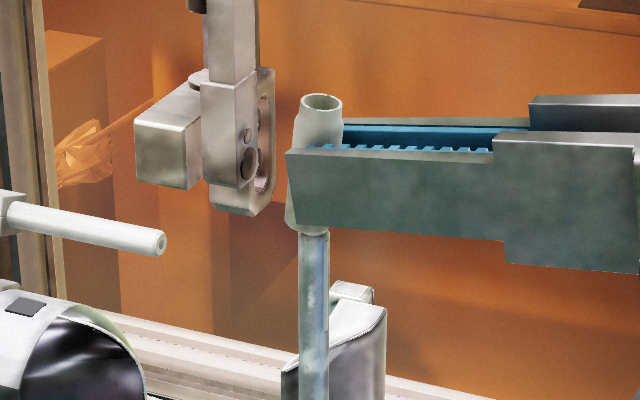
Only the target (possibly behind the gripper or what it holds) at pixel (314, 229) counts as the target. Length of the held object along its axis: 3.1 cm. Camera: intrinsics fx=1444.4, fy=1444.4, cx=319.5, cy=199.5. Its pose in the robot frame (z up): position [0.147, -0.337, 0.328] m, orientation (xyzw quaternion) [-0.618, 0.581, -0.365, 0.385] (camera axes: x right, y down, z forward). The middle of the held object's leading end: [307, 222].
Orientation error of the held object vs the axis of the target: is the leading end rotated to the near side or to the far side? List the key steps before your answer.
If it were straight, the held object would be seen about 63° from end-on
It's seen about 61° from end-on
Its top leans 63 - 61 = 2° to the near side, so its leading end points to the far side
=> far side
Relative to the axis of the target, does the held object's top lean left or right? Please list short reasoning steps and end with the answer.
Leading end at [307, 222]
30 mm back along its center line: [321, 104]
If it were straight, that would be at [307, 101]
The difference has a component of 13.3 px right
At about 4.53 px/mm, that's 13.3 / 4.53 = 2.9 mm
Its top leans asin(2.9 / 30) = 6° that way, so its leading end points left
=> right
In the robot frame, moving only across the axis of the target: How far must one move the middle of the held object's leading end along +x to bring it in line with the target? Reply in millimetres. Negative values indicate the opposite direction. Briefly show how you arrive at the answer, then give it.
Move right ≈ 1.4 mm, along [0.07, -1.00, 0.00]
Move to the far side ≈ 2.5 mm, along [1.00, 0.07, 0.00]
x: 1.4 × 0.07 + 2.5 × 1.0 = 2.6 mm
=> 2.6
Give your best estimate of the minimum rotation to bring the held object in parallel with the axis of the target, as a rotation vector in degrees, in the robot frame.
[-6, 2, 0]
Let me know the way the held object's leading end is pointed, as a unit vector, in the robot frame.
[0.04, 0.10, -0.99]
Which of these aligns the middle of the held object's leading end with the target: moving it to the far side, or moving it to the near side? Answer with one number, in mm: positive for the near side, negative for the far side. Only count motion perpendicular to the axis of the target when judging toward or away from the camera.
-2.5
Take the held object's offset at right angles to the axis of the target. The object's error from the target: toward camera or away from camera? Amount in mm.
Toward camera, 2.5 mm.
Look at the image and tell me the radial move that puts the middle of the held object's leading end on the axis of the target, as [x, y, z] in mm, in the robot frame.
[2.6, -1.3, 0.0]
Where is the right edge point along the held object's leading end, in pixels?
[331, 224]
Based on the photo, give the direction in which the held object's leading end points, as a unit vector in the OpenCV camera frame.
[-0.10, 0.87, 0.48]
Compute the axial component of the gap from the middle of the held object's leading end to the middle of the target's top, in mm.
3.1 mm
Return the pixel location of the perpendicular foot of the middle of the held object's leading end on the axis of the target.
[314, 217]
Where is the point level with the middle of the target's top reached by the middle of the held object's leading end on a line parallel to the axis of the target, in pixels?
[307, 234]
